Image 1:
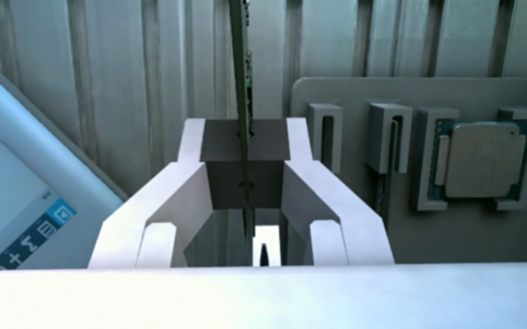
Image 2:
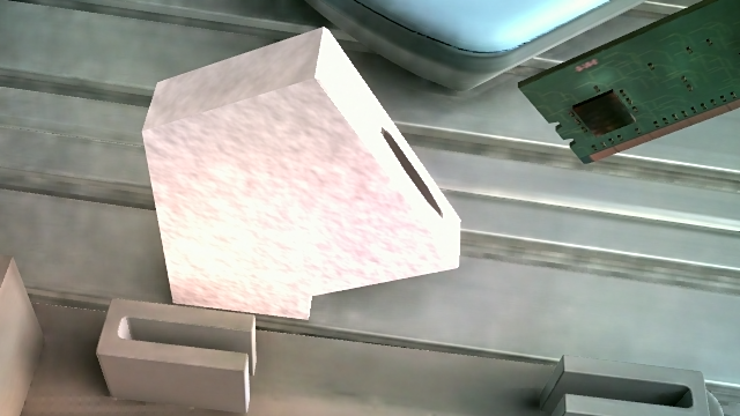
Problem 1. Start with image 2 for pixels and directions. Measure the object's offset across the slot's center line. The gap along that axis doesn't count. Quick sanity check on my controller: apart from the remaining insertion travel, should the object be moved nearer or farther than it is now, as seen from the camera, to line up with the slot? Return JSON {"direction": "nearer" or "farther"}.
{"direction": "nearer"}

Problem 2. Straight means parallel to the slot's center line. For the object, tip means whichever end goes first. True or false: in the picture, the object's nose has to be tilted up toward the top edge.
True

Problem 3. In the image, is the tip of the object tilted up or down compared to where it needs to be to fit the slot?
down

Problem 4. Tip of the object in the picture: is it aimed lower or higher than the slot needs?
lower

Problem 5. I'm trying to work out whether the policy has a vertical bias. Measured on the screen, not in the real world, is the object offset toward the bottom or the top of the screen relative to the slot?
Top

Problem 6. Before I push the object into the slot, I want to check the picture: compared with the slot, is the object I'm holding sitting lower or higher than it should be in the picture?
higher

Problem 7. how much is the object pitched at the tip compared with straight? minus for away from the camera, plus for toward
-8°
